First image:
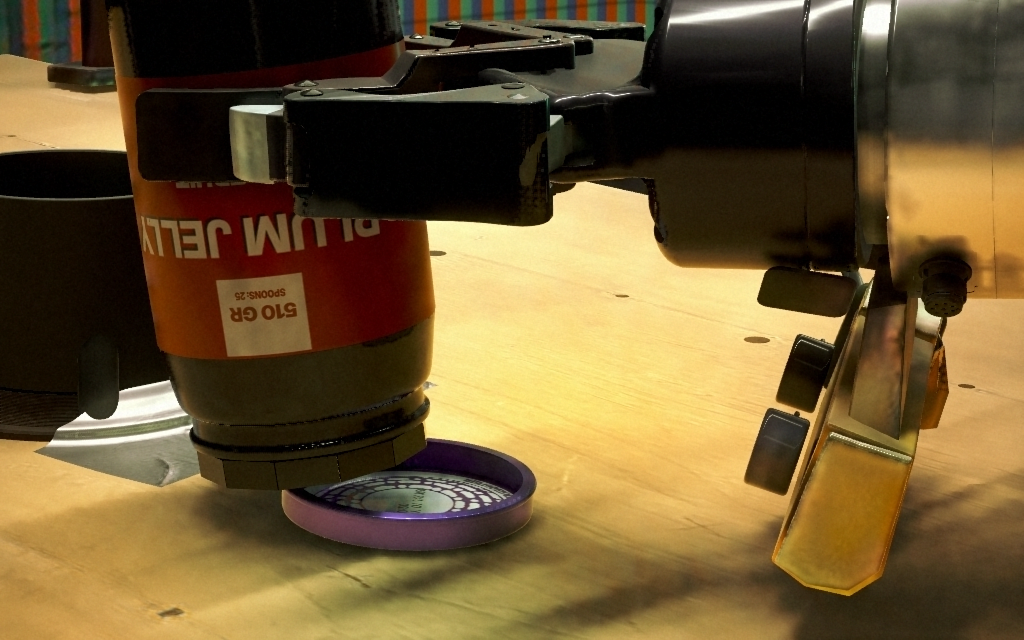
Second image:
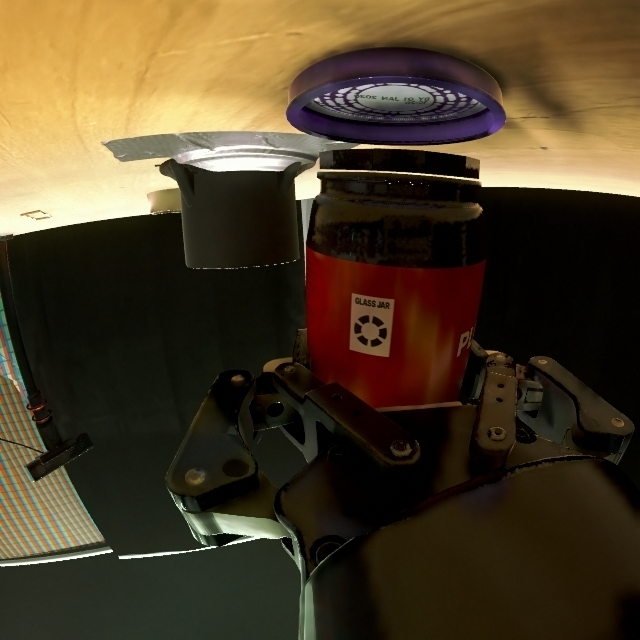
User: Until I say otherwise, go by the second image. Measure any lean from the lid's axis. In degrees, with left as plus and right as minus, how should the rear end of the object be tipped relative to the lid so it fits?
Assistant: -2°

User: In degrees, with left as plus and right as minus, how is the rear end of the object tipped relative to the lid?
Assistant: +2°

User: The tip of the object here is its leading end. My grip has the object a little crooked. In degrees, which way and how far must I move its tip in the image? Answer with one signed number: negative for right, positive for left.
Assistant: 2°

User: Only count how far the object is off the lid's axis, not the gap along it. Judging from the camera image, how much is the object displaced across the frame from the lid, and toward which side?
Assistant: 0.9 mm toward the right

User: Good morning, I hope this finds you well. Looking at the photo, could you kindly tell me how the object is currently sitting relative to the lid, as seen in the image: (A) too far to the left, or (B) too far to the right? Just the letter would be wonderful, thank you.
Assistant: B

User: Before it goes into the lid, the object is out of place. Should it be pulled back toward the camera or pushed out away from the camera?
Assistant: Pulled back

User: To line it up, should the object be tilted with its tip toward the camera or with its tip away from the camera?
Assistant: Tilt it 8° with its tip away from the camera.

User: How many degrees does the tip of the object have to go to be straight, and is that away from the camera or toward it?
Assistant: 8°, away from the camera

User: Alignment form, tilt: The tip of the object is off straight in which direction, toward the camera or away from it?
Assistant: The tip is off straight by 8° toward the camera.
